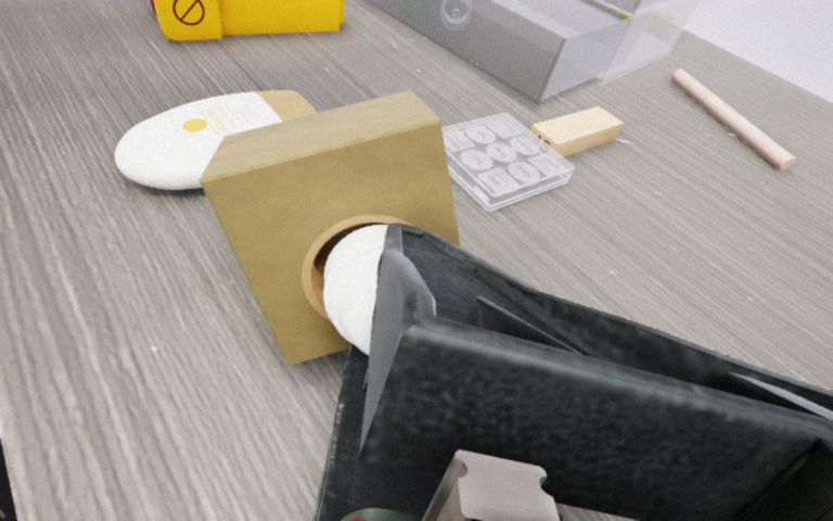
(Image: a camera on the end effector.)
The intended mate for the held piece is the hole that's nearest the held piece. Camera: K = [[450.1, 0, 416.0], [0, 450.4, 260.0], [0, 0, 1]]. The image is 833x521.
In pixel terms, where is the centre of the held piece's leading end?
(378, 273)
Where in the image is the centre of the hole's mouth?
(371, 275)
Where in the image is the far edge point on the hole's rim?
(382, 320)
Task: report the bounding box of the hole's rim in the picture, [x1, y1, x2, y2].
[310, 222, 428, 323]
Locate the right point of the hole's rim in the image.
(427, 262)
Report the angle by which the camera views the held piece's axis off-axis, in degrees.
33°
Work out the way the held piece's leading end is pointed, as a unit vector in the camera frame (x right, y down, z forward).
[-0.22, -0.49, 0.84]
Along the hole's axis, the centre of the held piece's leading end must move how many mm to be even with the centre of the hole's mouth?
0 mm
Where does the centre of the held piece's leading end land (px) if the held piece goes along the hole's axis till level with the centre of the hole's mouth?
(378, 272)
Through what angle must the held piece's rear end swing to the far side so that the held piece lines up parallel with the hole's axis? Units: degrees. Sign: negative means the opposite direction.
0
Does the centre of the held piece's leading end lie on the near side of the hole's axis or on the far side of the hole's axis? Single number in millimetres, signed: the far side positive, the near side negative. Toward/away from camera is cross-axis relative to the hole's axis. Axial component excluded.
-1
